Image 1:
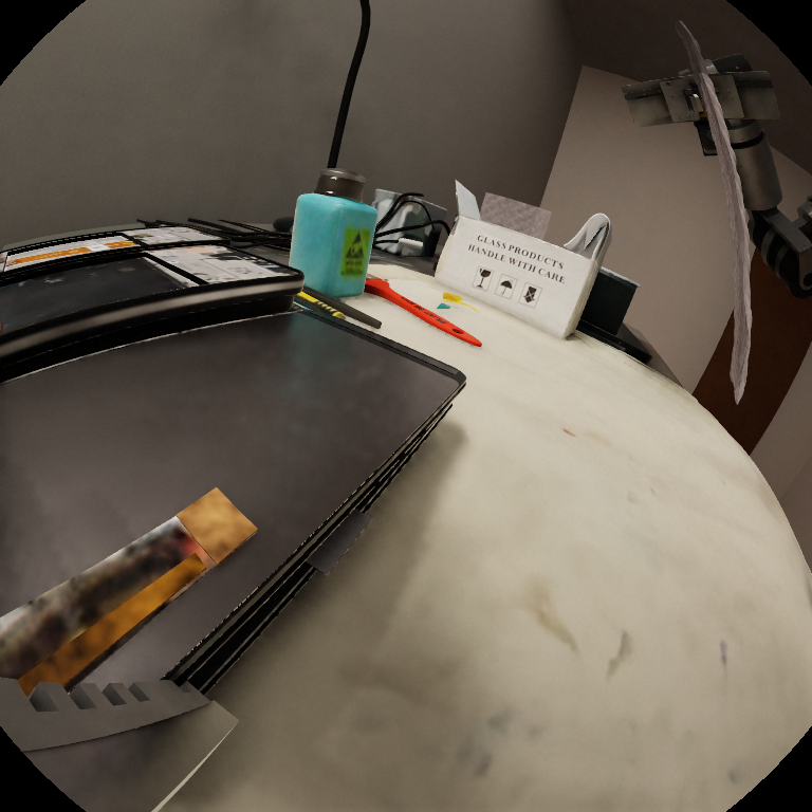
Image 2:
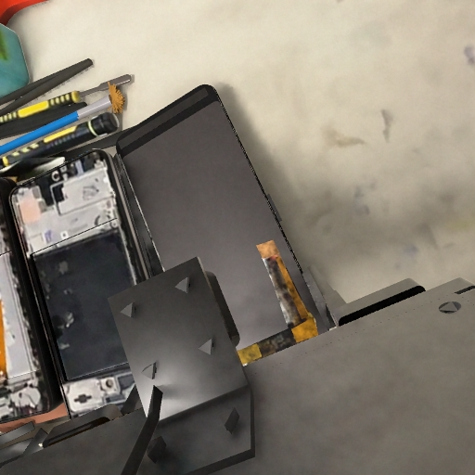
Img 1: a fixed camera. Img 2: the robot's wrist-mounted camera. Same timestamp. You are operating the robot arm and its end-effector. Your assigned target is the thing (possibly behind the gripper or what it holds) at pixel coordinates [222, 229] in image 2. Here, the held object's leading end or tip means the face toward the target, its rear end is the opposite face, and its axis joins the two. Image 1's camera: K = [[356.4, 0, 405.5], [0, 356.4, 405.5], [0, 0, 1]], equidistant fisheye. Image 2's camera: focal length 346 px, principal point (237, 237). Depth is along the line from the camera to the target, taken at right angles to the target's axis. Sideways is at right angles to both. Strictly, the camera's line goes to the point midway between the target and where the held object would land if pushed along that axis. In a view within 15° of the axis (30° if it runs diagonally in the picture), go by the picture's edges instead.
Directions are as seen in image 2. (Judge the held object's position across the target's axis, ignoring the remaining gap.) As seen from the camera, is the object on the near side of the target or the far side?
far
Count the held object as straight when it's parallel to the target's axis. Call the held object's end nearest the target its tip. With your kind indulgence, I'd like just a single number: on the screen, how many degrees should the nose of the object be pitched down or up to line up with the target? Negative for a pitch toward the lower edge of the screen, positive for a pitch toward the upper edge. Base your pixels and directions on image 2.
+4°
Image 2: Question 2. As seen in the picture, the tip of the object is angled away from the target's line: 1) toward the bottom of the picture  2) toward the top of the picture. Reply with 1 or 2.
1
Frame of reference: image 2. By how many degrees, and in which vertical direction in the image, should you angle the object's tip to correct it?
4° up
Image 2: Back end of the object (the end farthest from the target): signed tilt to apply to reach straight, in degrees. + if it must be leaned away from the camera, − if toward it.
-2°
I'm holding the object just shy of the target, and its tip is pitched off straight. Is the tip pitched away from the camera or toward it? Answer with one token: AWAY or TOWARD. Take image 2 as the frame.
TOWARD
